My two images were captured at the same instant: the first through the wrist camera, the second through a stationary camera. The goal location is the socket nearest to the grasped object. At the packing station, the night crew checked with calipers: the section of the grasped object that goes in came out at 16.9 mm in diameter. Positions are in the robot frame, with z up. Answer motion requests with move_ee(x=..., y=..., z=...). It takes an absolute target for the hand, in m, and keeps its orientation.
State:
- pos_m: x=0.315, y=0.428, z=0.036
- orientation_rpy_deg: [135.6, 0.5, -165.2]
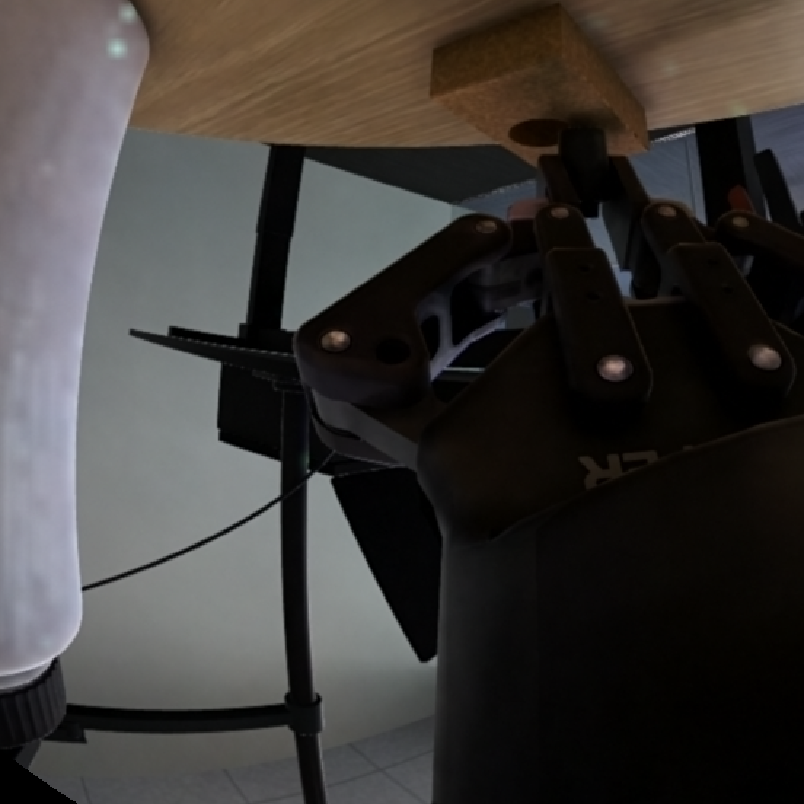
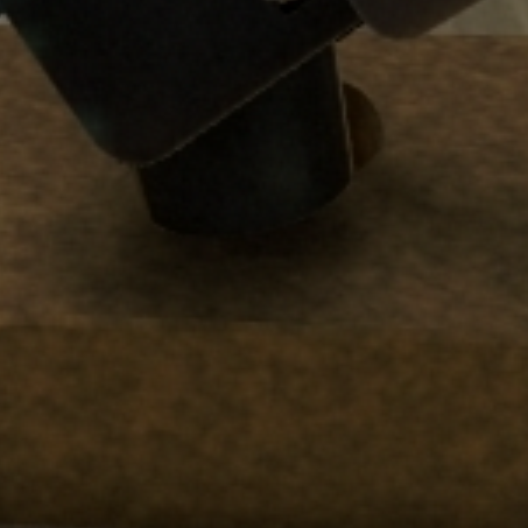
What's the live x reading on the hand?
0.315 m

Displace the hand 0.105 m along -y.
move_ee(x=0.315, y=0.323, z=0.036)

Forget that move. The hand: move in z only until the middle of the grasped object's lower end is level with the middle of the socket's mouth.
move_ee(x=0.315, y=0.428, z=0.033)

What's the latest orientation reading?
[135.6, 0.5, -165.2]
